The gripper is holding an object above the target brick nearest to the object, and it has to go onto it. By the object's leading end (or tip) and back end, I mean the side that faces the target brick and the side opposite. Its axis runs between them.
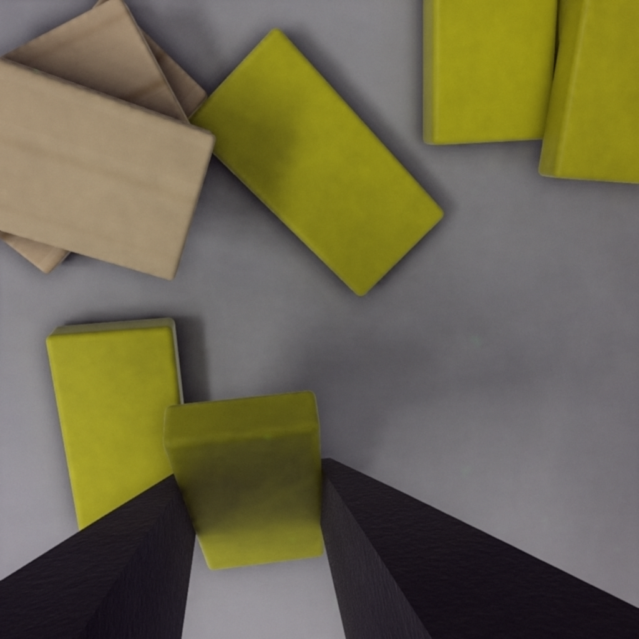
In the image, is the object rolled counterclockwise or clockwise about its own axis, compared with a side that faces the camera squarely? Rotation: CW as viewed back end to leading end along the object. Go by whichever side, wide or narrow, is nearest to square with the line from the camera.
Counterclockwise

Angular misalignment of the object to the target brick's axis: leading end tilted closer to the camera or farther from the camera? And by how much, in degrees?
29 degrees closer

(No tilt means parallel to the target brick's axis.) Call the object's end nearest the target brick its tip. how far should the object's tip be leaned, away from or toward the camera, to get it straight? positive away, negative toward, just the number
+29°

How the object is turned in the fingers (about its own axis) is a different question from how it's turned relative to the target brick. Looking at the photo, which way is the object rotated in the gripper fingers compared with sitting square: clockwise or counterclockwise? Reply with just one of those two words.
counterclockwise

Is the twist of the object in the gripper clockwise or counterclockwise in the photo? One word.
counterclockwise

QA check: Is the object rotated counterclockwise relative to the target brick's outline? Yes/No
Yes

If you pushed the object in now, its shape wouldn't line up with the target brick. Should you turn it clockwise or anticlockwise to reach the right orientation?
Turn it clockwise.

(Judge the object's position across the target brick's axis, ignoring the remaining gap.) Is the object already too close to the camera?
Yes

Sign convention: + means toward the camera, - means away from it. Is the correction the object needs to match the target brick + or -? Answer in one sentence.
The correction is -.

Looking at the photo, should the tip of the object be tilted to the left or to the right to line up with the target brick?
To the right.

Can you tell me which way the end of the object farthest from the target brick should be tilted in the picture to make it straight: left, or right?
Left
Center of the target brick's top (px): (122, 442)
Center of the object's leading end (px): (254, 471)
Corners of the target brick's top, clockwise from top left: (43, 337), (174, 329), (192, 535), (74, 547)
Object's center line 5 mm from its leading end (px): (255, 499)
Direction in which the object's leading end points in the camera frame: [-0.12, -0.72, 0.69]
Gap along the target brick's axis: 14 mm
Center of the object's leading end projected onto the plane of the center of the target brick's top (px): (250, 433)
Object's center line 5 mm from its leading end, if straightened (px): (255, 487)
